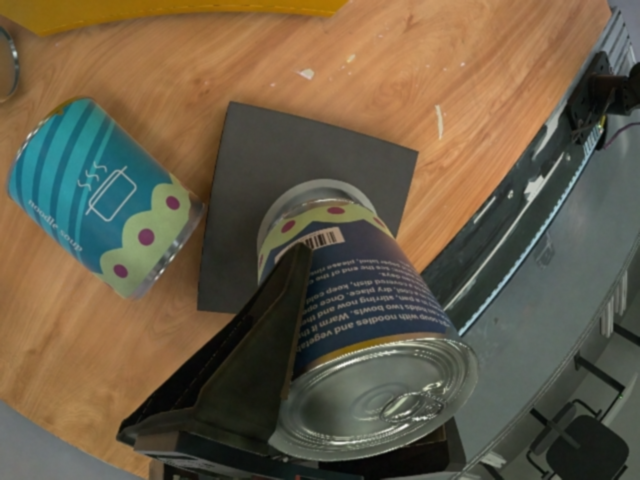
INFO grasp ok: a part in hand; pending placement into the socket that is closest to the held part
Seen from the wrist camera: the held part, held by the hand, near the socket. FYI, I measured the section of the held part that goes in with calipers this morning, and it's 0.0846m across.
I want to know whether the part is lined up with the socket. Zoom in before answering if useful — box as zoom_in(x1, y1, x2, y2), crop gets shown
zoom_in(110, 90, 500, 480)
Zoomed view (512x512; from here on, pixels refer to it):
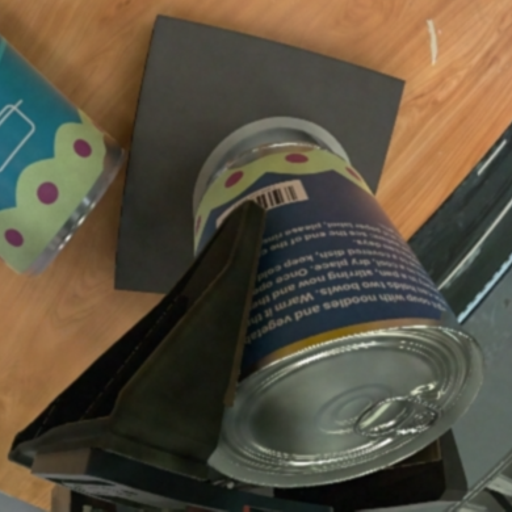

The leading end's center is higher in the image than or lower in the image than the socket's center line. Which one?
higher

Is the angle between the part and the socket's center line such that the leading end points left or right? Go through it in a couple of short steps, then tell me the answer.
Leading end at x=284, y=221
50 mm back along its center line: x=306, y=291
If it were straight, that would be at x=328, y=267
The difference has a component of 18.9 px left
At about 2.44 px/mm, that's 18.9 / 2.44 = 7.7 mm
Its rear end leans asin(7.7 / 50) = 9° that way, so its leading end points right
=> right

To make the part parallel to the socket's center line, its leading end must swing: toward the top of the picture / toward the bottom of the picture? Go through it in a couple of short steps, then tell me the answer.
Leading end at x=284, y=221
50 mm back along its center line: x=306, y=291
If it were straight, that would be at x=328, y=267
The difference has a component of 21.9 px toward the bottom of the picture
At about 2.27 px/mm, that's 21.9 / 2.27 = 9.6 mm
Its rear end leans asin(9.6 / 50) = 11° that way, so its leading end points toward the top of the picture
=> down

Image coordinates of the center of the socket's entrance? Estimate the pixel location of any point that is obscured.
x=278, y=202

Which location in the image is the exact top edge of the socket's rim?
x=278, y=127

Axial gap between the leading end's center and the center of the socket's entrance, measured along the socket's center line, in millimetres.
36.9 mm

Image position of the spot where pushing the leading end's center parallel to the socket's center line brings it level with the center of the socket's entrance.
x=262, y=198

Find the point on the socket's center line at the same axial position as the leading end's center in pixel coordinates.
x=303, y=226
